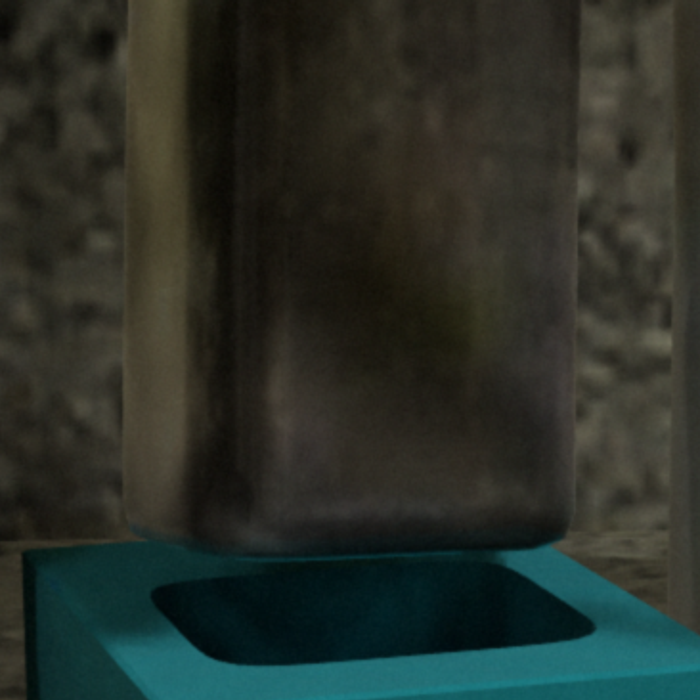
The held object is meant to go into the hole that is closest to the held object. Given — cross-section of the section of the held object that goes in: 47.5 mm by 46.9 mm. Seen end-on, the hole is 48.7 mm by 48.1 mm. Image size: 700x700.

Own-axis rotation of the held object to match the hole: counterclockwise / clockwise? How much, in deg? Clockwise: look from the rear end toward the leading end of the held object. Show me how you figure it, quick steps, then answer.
Across its leading end, its midline runs from [169, 551] to [511, 536]
Matched to the hole, that would run from [162, 549] to [520, 538]
So it's rolled about 8° counterclockwise
Final answer: 8° clockwise
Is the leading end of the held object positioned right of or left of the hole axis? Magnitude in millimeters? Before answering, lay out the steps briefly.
Leading end at [344, 543], hole at [366, 609]
Gap along the axis ≈ 8.2 mm
Pushed straight in, it lands at [345, 609]
Its miss has a component of 21.4 px left
Scale that way ≈ 8.14 px/mm
Offset = 21.4 / 8.14 = 2.6 mm
Final answer: 2.6 mm left
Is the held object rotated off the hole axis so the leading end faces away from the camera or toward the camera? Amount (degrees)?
7° toward
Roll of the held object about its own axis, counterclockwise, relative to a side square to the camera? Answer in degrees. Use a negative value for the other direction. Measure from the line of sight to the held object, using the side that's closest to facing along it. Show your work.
Across its leading end, its midline runs from [169, 551] to [511, 536]
Square to the camera, that would run from [158, 545] to [530, 542]
So it's rolled about 23° counterclockwise
Final answer: +23
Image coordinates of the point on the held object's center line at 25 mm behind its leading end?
[342, 339]
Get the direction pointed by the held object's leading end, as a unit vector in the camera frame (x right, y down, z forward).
[0.01, 1.00, 0.05]
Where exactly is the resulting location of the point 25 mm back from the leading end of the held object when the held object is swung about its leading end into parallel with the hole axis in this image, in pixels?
[341, 341]
